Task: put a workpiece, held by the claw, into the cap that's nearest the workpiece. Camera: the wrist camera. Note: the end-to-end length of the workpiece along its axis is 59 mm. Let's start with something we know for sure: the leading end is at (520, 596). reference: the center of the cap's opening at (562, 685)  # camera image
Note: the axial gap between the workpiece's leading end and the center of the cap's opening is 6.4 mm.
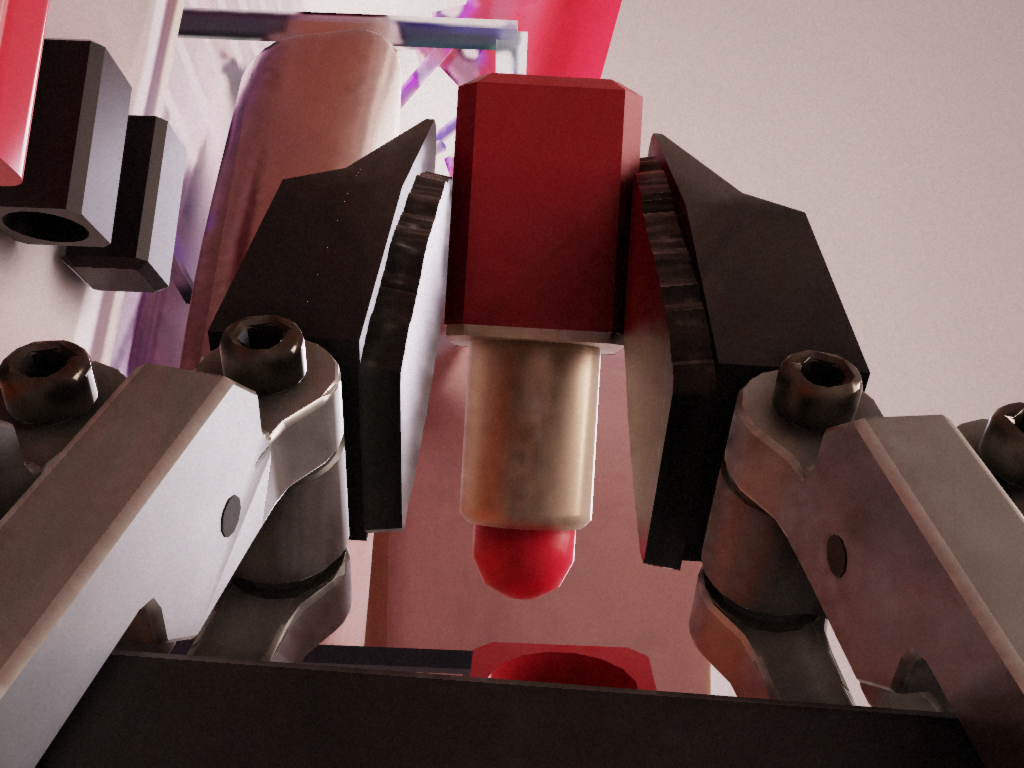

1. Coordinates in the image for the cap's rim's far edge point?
(563, 652)

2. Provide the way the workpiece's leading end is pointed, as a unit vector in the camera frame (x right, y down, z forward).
[-0.06, 1.00, -0.03]

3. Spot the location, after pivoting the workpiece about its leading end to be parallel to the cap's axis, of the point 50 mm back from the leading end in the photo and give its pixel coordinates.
(539, 161)

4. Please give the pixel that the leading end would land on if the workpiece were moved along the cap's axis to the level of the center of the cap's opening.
(518, 647)

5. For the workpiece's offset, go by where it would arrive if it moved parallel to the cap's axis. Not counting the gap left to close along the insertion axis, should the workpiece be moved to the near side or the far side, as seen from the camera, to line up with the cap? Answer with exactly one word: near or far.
near

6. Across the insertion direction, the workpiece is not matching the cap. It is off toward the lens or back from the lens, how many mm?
Back from the lens, 9 mm.

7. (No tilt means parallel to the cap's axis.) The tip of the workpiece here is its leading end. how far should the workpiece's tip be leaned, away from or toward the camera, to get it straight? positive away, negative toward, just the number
+14°

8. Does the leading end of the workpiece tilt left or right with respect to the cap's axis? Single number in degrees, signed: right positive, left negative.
-1

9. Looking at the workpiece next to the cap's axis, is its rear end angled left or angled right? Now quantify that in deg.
right, 1°

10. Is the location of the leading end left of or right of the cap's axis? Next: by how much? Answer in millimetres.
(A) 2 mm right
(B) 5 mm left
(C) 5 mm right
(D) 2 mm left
B

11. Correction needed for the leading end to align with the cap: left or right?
right
